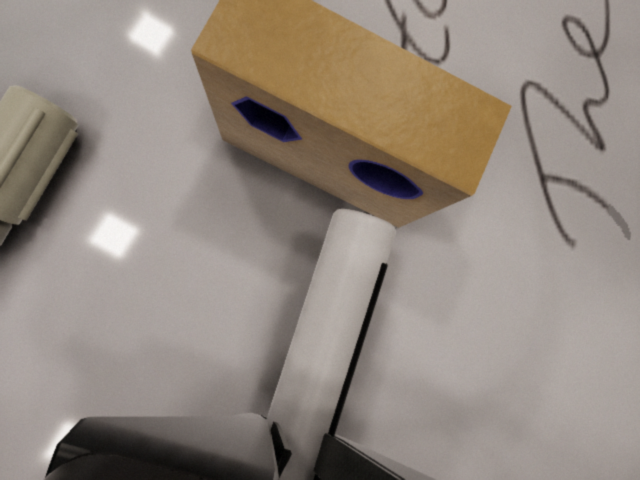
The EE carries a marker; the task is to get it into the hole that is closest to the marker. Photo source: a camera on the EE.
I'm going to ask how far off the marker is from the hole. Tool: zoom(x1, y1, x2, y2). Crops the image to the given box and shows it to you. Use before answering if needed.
zoom(190, 120, 510, 440)
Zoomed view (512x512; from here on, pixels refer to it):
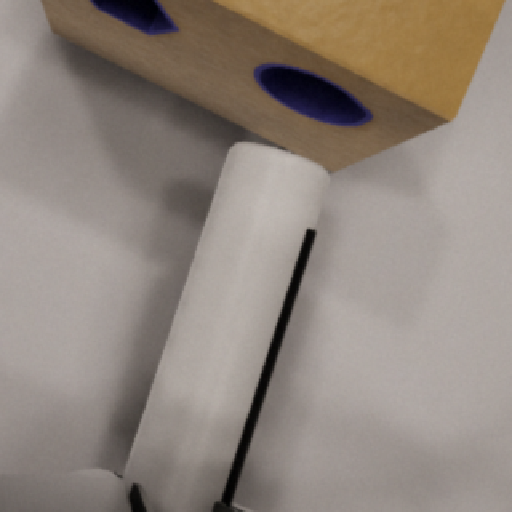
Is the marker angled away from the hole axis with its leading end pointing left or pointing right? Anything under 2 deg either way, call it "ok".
left
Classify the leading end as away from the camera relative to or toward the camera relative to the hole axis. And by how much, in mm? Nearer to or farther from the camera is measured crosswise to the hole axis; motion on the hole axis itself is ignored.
toward, 2.0 mm
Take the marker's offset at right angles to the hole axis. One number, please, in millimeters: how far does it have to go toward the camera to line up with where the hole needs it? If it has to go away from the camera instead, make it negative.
-2.0 mm
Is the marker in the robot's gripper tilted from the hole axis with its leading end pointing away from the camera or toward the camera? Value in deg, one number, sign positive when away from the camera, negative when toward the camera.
-6
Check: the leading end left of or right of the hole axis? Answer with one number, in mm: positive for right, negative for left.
-0.4
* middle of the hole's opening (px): (311, 97)
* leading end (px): (281, 156)
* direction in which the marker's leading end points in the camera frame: [0.31, -0.95, 0.05]
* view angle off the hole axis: 70 deg
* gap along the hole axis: 11.9 mm
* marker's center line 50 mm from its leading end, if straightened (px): (146, 447)
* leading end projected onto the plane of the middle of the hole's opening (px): (311, 92)
